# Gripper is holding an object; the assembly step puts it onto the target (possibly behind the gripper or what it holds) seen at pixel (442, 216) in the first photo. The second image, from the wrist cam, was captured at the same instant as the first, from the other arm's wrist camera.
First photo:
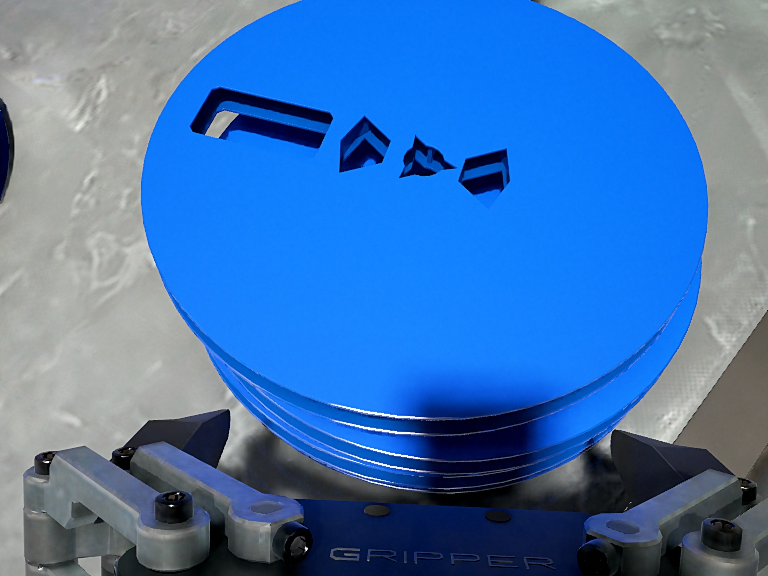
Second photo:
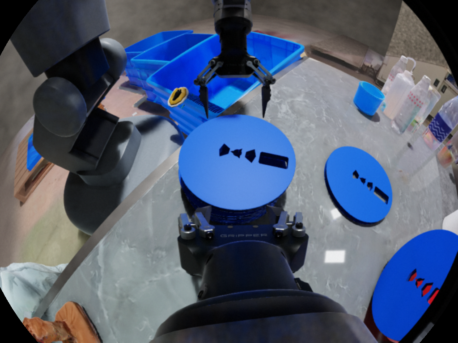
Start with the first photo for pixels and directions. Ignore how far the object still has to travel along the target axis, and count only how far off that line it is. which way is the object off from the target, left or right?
left
